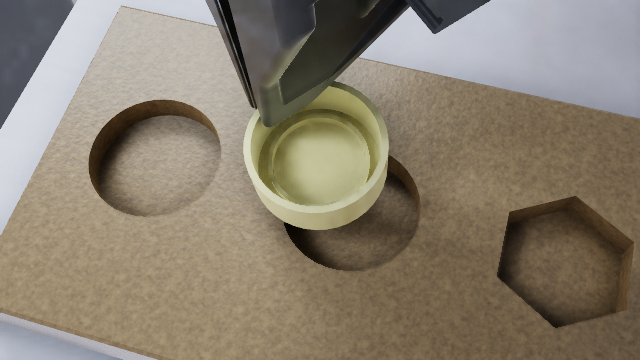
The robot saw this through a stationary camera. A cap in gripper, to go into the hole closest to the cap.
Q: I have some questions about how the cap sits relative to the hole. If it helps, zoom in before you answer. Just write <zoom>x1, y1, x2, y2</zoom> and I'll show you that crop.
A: <zoom>170, 30, 500, 360</zoom>
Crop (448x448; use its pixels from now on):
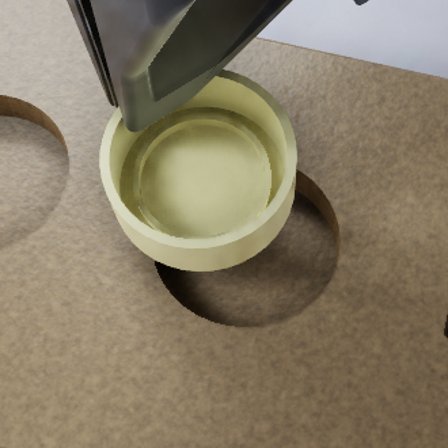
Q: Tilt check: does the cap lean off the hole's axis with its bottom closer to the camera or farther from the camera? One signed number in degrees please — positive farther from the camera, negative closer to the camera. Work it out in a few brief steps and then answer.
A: If it were straight, the cap would be seen about 28° from end-on
It's seen about 22° from end-on
Its back end leans 28 - 22 = 6° closer to the camera, so its bottom points farther from the camera
=> 6
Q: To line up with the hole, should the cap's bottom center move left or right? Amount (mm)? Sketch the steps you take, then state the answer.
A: Bottom at (203, 185), hole at (245, 237)
Gap along the axis ≈ 9.0 mm
Pushed straight in, it lands at (205, 208)
Its miss has a component of 39.3 px left
Scale that way ≈ 5.69 px/mm
Offset = 39.3 / 5.69 = 6.9 mm
=> 6.9 mm right
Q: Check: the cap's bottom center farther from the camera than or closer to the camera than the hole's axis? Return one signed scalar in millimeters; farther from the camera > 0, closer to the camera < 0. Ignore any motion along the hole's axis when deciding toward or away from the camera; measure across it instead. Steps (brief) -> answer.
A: Bottom at (203, 185), hole at (245, 237)
Gap along the axis ≈ 9.0 mm
Pushed straight in, it lands at (205, 208)
Its miss has a component of 30.4 px farther from the camera
Scale that way ≈ 5.14 px/mm
Offset = 30.4 / 5.14 = 5.9 mm
=> 5.9
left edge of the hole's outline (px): (151, 241)
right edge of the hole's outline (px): (340, 233)
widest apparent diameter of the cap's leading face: 183 px
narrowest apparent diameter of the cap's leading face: 168 px
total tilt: 6°
